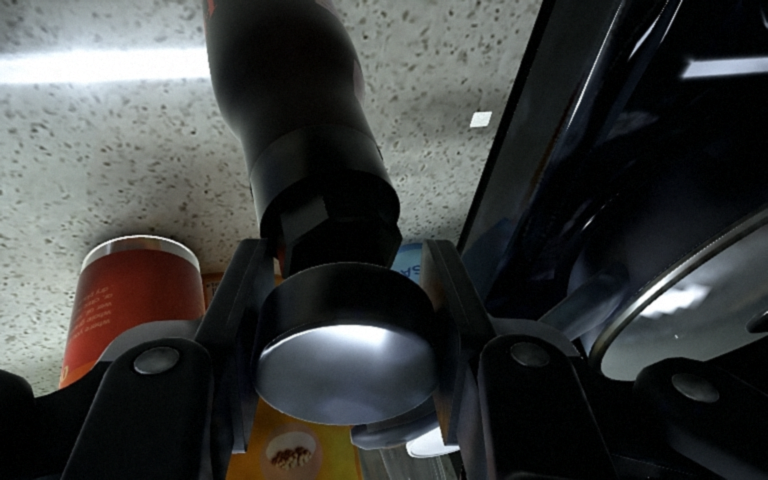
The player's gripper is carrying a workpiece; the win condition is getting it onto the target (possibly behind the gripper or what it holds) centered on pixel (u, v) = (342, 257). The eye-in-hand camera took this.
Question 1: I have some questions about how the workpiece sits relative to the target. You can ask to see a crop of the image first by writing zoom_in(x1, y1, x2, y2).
zoom_in(160, 130, 500, 470)
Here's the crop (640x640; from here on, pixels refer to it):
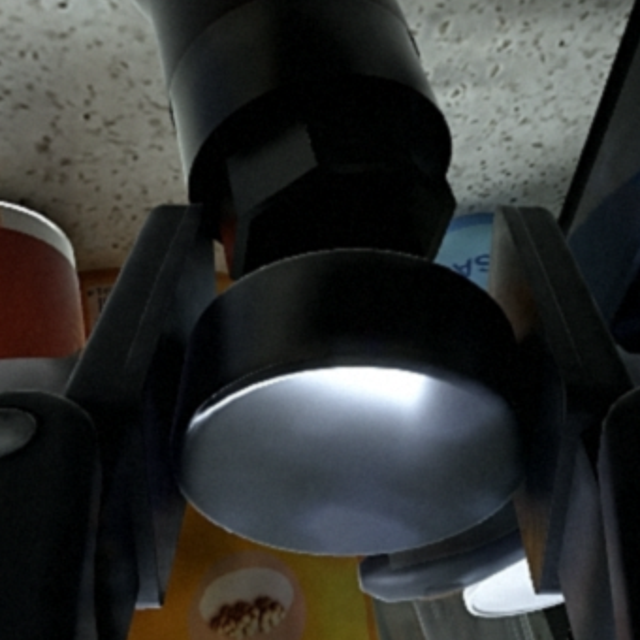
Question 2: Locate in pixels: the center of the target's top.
[343, 240]
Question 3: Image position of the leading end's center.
[354, 361]
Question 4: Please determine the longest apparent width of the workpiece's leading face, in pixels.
328
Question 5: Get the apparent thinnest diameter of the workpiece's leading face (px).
209
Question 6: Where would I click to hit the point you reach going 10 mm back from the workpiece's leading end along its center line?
[354, 448]
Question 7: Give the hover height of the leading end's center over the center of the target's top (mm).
17.1
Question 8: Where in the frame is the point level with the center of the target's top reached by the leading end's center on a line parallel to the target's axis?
[317, 231]
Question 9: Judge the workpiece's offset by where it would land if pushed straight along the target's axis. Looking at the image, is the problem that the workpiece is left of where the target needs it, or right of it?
It's left of it.
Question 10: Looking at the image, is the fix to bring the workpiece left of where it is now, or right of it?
The fix is to bring it right.
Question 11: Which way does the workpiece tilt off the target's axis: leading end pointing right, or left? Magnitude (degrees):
12° right
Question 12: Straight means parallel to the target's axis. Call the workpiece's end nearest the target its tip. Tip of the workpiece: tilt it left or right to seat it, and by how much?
Left by 12°
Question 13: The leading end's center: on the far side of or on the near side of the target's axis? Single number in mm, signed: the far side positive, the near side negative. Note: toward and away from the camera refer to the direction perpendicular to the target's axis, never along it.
-3.1
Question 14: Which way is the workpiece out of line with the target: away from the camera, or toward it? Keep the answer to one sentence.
It is out of line toward the camera.
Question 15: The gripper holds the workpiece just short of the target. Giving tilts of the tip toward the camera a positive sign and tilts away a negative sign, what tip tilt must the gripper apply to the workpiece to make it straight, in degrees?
+11°
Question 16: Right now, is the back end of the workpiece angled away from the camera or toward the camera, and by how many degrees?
Toward the camera, 11 degrees
